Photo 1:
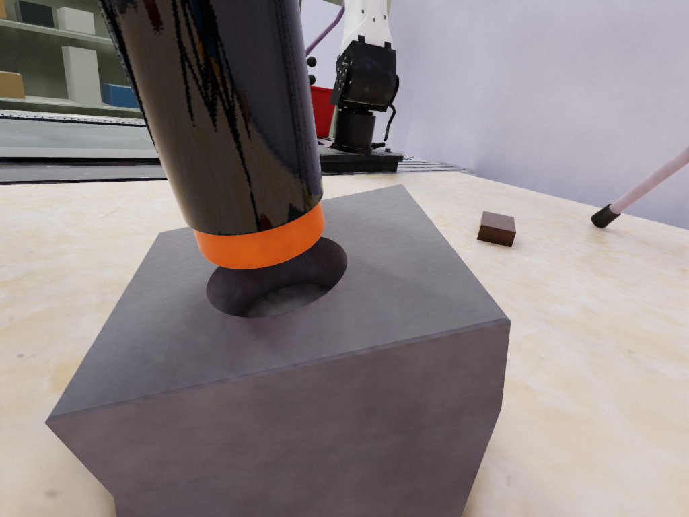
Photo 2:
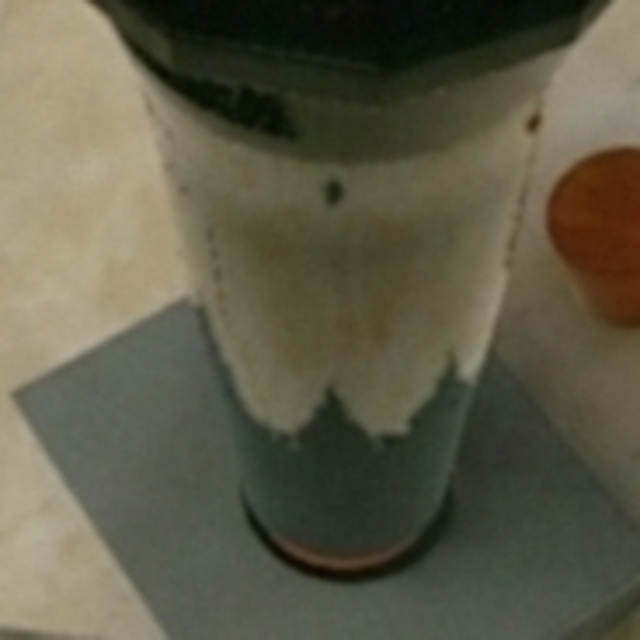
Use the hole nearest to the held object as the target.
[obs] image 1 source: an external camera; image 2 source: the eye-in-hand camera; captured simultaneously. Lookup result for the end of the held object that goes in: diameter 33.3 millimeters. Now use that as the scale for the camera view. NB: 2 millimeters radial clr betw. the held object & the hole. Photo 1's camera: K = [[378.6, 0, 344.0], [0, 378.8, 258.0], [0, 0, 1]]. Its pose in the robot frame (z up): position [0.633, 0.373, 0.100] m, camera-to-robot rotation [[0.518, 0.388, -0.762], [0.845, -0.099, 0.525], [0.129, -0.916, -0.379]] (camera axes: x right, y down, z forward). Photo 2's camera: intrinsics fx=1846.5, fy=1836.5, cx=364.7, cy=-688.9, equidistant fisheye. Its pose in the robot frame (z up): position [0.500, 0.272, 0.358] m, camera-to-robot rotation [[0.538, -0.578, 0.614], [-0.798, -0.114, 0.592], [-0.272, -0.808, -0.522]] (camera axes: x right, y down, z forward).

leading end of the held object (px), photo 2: [344, 481]
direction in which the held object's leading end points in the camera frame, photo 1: [0.10, 0.82, 0.56]
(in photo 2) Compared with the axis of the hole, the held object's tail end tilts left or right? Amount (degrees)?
right, 1°
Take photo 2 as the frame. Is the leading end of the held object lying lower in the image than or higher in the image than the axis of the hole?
lower
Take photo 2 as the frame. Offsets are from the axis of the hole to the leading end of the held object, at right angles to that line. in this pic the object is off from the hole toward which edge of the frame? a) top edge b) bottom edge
b
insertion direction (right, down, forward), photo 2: [0.00, 0.73, 0.68]
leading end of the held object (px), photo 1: [264, 234]
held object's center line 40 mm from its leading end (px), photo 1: [218, 57]
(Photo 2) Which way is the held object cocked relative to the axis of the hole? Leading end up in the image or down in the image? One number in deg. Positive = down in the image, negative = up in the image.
+3
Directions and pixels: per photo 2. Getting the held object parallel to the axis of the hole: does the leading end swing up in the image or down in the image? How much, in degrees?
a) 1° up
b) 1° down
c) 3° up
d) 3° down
c
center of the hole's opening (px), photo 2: [349, 482]
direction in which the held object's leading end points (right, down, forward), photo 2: [-0.01, 0.77, 0.64]
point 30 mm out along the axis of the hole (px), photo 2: [347, 450]
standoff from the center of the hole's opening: 10 mm
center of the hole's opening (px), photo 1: [277, 269]
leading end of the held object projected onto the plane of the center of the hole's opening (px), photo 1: [273, 267]
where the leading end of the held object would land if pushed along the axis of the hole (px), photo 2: [345, 491]
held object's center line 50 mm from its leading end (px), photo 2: [344, 402]
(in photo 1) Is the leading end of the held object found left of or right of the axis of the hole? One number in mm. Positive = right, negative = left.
-1
